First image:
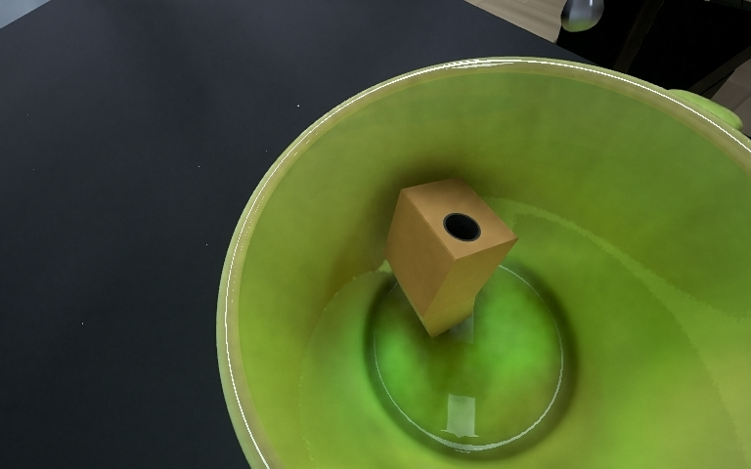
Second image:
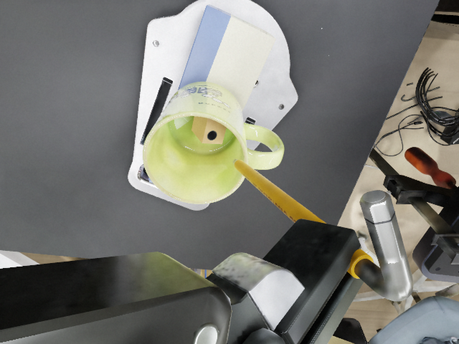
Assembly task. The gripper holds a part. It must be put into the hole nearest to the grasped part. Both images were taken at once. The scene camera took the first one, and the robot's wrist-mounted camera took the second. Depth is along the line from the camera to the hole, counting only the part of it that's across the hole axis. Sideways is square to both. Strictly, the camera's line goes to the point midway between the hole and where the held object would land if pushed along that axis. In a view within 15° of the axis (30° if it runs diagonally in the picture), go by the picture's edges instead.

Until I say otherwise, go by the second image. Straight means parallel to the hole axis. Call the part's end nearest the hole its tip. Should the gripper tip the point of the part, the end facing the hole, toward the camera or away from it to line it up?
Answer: Toward the camera
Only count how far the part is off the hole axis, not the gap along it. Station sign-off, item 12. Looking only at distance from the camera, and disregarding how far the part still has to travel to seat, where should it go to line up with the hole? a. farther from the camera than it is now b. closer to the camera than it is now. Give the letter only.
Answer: b
